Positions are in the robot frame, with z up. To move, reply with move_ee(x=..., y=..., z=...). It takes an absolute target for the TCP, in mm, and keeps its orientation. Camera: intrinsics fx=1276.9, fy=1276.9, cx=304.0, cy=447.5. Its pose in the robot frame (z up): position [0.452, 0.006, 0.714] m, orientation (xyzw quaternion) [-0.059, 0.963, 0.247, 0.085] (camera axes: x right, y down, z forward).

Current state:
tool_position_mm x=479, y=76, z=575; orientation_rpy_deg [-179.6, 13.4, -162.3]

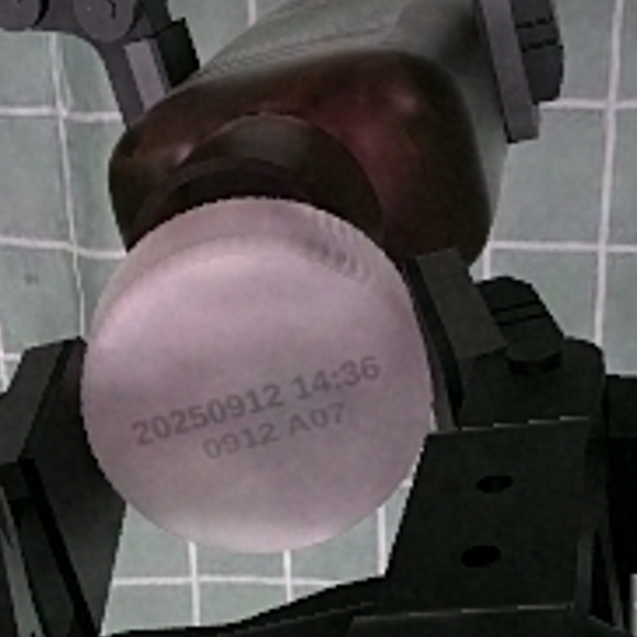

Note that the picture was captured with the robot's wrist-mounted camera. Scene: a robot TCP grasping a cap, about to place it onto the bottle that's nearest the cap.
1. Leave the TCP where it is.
move_ee(x=479, y=76, z=575)
